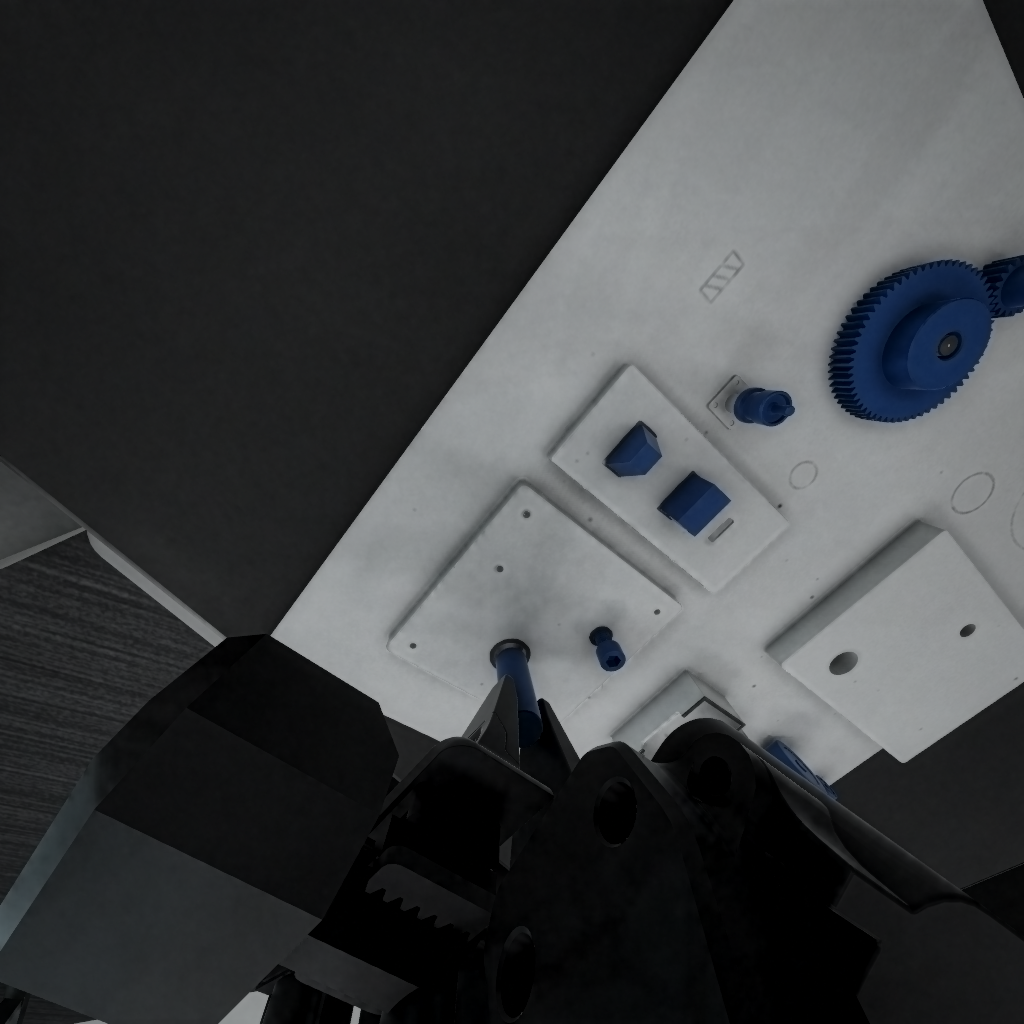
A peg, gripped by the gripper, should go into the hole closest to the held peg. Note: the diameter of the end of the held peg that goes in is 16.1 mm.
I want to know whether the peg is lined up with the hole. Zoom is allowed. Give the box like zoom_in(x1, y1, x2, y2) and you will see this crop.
zoom_in(450, 600, 630, 780)
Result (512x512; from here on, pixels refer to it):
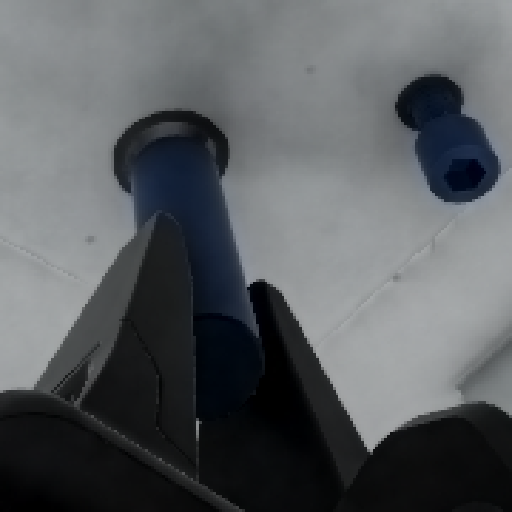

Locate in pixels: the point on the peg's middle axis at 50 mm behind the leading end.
(208,368)

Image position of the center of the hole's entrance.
(171,159)

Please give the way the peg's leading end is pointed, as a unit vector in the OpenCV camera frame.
[-0.09, -0.13, 0.99]

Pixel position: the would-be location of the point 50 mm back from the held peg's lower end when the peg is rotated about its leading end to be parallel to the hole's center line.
(205,438)

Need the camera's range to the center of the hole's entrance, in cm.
21.1 cm

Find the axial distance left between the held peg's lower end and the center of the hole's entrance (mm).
4 mm

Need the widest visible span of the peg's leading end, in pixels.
88 px

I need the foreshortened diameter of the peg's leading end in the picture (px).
81 px

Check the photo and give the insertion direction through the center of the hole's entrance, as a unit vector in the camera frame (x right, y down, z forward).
[-0.09, -0.36, 0.93]

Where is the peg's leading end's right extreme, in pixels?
(217,168)

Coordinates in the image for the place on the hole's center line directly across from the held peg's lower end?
(172,175)

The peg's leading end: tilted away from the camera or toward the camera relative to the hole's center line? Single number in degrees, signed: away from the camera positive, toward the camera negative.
13

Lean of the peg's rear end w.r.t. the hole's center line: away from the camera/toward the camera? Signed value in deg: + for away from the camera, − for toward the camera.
-13

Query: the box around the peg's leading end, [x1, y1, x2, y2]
[130, 133, 217, 215]

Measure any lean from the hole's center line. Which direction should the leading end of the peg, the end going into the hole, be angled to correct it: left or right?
right

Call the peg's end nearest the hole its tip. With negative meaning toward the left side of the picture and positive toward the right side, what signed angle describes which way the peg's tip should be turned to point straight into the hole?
+2°

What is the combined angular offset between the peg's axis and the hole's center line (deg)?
13°
